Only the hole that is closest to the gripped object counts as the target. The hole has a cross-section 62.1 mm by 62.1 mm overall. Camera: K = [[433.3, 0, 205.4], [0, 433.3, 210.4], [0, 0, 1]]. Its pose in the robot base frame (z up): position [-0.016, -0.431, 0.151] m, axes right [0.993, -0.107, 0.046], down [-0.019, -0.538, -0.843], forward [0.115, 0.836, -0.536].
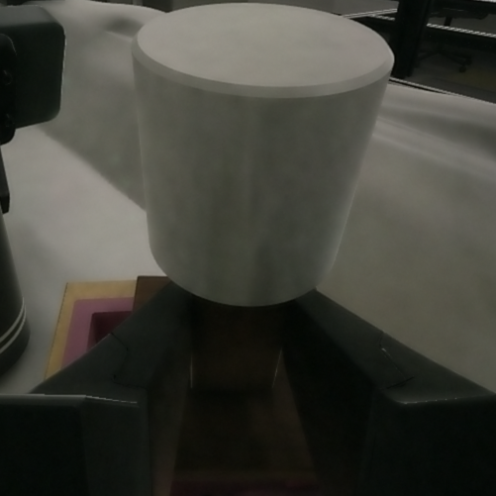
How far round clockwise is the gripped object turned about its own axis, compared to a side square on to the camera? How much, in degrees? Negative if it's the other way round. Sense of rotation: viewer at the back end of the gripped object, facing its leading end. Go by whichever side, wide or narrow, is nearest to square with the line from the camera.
-8
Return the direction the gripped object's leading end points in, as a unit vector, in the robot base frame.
[0.04, 0.12, -0.99]
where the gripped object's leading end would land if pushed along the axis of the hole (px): (227, 381)
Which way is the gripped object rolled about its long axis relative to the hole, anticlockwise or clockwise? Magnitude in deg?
clockwise, 6°
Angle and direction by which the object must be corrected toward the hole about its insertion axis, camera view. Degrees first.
6° counterclockwise
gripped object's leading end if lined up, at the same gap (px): (186, 371)
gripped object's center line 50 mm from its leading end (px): (240, 248)
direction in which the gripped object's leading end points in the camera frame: [-0.02, 0.77, 0.64]
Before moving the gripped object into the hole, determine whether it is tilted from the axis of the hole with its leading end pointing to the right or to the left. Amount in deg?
right, 1°
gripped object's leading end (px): (228, 369)
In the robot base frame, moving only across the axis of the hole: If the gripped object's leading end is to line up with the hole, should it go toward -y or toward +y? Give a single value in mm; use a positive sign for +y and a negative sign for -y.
0.2
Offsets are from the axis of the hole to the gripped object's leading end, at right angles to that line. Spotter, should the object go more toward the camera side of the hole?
Yes
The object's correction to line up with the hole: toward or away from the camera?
Toward
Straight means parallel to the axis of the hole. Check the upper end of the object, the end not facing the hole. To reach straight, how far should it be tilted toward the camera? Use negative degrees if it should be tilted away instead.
-7°
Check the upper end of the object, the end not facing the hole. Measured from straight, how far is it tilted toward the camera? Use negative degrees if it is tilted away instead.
7°
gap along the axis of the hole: 5.8 mm
